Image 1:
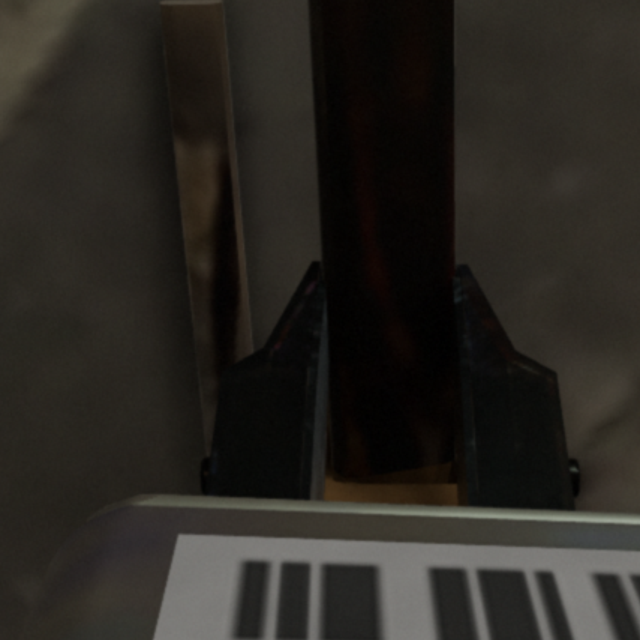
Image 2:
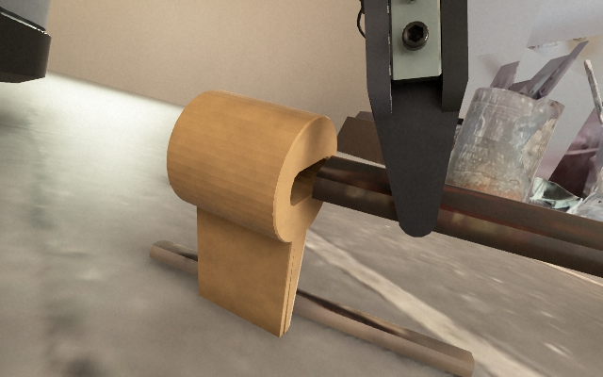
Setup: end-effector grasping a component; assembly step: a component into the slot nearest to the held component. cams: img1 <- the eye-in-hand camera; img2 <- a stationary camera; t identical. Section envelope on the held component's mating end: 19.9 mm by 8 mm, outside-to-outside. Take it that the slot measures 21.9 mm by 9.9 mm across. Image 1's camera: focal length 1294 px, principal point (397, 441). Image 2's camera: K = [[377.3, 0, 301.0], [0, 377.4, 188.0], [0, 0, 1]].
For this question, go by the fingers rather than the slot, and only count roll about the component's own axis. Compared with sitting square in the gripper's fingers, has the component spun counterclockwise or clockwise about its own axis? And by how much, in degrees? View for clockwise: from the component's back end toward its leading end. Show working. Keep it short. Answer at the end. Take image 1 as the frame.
Across its leading end, its midline runs from (333, 469) to (453, 449)
Square in the fingers, that would run from (331, 461) to (457, 458)
So it's rolled about 17° counterclockwise
=> 17 degrees counterclockwise
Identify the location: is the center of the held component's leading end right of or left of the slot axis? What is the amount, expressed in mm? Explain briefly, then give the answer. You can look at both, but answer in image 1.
Leading end at (394, 459), slot at (401, 469)
Gap along the axis ≈ 2.7 mm
Pushed straight in, it lands at (392, 474)
Its miss has a component of 8.8 px left
Scale that way ≈ 6.23 px/mm
Offset = 8.8 / 6.23 = 1.4 mm
=> 1.4 mm left
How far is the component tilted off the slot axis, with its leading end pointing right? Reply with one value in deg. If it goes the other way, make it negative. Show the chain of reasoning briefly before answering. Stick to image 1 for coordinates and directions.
Leading end at (394, 459)
50 mm back along its center line: (386, 147)
If it were straight, that would be at (447, 148)
The difference has a component of 59.7 px left
At about 7.07 px/mm, that's 59.7 / 7.07 = 8.4 mm
Its back end leans asin(8.4 / 50) = 10° that way, so its leading end points right
=> 10
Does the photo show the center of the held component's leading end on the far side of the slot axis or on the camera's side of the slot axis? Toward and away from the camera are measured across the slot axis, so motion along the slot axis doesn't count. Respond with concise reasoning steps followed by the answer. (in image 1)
Image 1: leading end at (394, 459), slot at (401, 469)
Image 2: leading end at (322, 175), slot at (309, 180)
Let g be the gap along the axis, d the offset away from image 1's camera, and s the offset to the right in image 1
s ≈ -1.4 mm
In image 1 it looks 1.3 mm out along the axis: 0.89 g + 0.45 d = 1.3
In image 2 it looks -2.6 mm across the axis (down is positive): 1.0 d + 0.06 s = -2.6
Solving: g = 2.7 mm, d = -2.5 mm
=> Camera's side
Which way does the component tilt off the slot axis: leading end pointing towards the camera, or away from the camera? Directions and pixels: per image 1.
Away
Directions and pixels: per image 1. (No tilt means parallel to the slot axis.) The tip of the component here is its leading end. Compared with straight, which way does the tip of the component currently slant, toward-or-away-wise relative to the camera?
Away from the camera
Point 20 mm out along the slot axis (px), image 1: (421, 355)
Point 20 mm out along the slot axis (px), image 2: (377, 203)
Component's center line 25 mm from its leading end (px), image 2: (412, 198)
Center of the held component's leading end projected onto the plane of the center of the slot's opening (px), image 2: (314, 172)
